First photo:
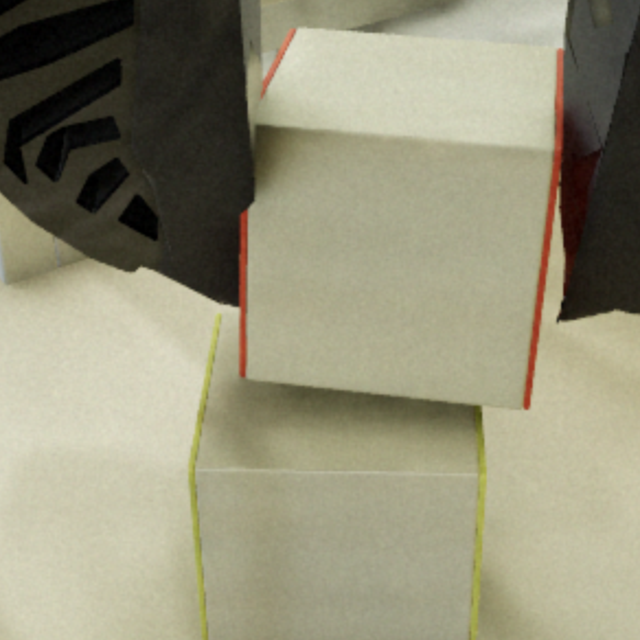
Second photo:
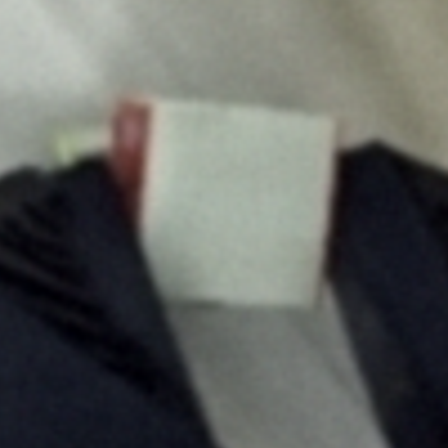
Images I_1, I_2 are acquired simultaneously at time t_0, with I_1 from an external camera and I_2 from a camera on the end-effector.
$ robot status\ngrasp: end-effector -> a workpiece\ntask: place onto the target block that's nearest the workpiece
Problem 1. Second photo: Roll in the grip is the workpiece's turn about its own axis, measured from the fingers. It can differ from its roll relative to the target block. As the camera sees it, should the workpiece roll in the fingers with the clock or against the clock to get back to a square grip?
against the clock

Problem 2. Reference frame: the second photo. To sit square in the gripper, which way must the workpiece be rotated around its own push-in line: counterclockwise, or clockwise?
It must be rotated counterclockwise, by 6 degrees.

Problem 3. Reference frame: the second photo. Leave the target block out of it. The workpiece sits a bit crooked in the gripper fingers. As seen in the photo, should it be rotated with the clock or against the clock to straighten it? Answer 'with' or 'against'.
against

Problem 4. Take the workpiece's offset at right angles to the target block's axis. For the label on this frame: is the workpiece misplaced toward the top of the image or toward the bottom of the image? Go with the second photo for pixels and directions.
Top

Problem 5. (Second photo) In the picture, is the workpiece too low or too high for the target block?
It's too high in the picture.

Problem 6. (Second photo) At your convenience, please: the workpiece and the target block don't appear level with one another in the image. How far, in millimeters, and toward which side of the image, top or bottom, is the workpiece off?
Toward the top, 7.6 mm

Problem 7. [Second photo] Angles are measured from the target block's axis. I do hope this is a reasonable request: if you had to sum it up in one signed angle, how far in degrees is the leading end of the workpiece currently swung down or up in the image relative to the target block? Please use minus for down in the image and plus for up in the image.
-4°

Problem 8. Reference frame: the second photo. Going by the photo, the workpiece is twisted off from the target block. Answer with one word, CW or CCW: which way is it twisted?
CW

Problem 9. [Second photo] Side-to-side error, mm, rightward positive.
5.9 mm

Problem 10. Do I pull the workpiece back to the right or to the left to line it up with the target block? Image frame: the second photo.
left

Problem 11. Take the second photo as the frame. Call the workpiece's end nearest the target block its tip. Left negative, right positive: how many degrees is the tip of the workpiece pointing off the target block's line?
-3°

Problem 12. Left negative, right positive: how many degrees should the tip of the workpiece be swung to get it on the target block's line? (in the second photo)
3°
